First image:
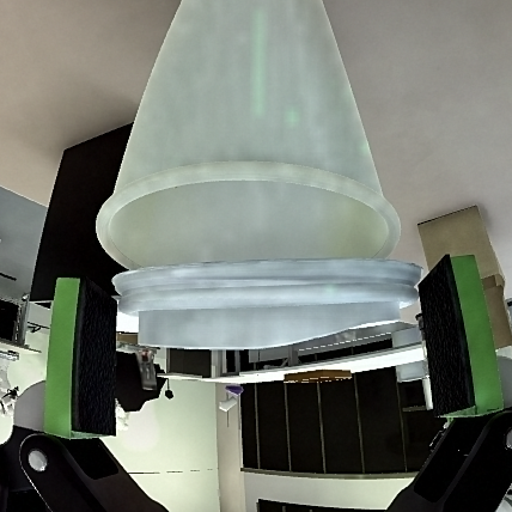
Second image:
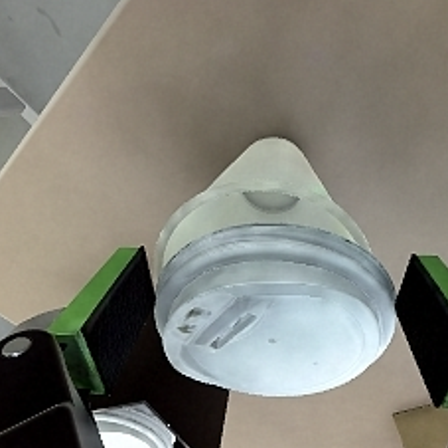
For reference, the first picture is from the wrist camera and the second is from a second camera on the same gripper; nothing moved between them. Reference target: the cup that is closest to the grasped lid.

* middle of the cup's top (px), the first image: (249, 256)
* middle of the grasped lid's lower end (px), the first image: (268, 288)
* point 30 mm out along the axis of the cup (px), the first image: (250, 358)
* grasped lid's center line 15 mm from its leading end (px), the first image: (270, 337)
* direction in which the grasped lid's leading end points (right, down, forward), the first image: [-0.06, -0.91, 0.41]
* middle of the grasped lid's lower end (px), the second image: (273, 319)
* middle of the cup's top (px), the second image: (261, 291)
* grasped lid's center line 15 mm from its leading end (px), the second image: (272, 352)
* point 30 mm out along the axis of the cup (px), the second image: (256, 348)
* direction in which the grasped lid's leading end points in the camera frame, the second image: [0.05, -0.68, 0.73]
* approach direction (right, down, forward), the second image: [0.06, -0.54, 0.84]
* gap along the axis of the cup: 7.6 mm
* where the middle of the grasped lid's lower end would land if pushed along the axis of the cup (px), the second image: (273, 306)
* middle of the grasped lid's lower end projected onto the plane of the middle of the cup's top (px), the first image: (267, 265)

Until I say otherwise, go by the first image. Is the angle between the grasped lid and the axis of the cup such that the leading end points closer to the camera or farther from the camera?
closer

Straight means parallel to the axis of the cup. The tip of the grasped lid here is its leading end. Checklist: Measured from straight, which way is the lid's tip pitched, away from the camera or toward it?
The tip is pitched 10° toward the camera.

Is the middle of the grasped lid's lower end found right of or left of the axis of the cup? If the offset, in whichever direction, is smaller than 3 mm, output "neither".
right

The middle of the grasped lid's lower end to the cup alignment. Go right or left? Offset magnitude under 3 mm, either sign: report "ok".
left

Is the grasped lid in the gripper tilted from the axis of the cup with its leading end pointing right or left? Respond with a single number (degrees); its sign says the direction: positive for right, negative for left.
-1

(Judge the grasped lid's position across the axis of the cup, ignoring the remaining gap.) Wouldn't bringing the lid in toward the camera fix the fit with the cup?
Yes

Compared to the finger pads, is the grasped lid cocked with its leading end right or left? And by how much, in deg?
0°
